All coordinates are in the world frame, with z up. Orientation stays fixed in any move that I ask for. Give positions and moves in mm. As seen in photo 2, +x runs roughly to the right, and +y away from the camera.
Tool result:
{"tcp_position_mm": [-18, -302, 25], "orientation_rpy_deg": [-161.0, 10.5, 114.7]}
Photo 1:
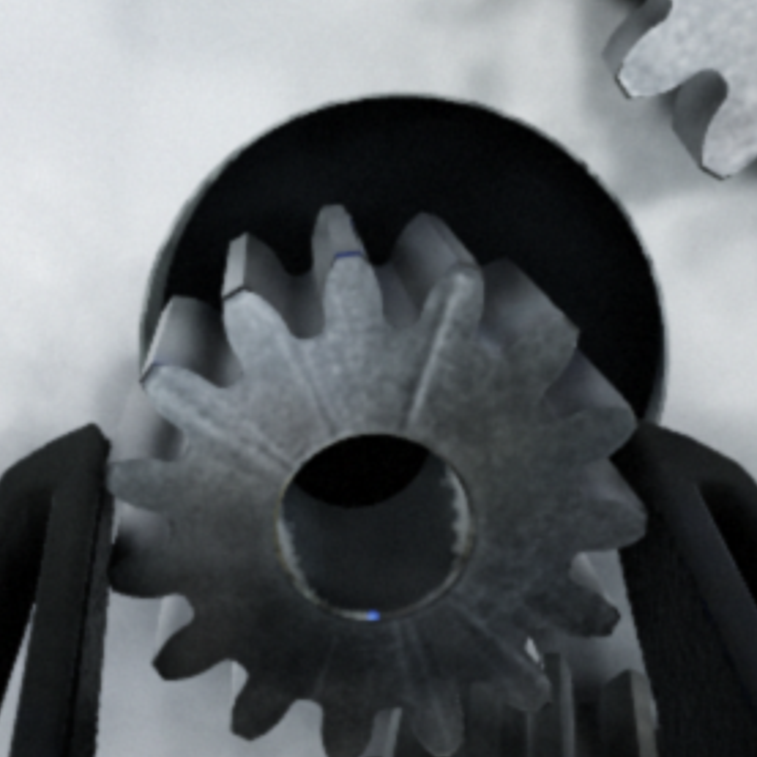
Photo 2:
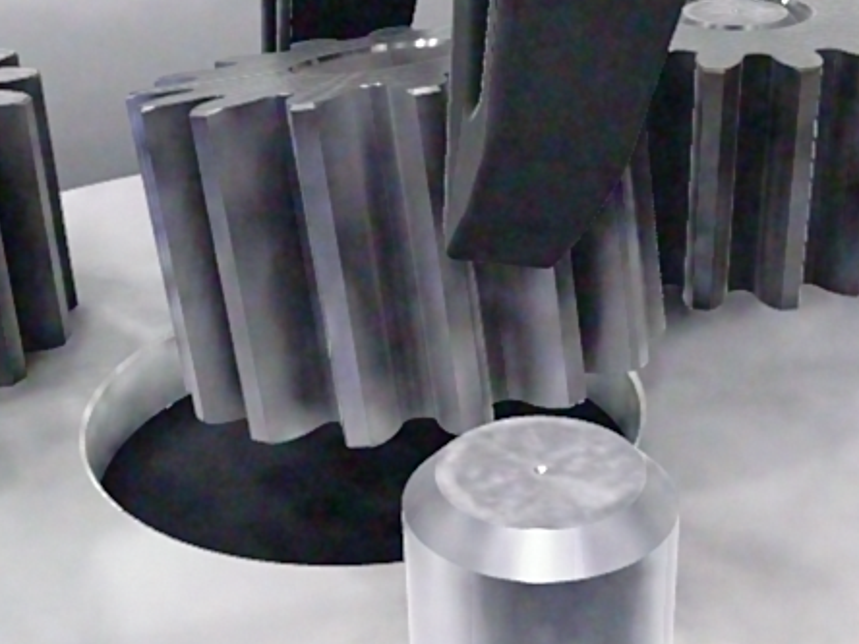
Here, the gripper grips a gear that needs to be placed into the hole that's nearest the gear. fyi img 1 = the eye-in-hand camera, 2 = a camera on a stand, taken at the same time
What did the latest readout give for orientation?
[-161.0, 10.5, 114.7]

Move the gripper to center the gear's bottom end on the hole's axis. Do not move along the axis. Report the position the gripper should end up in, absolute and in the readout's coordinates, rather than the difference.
[-24, -301, 25]
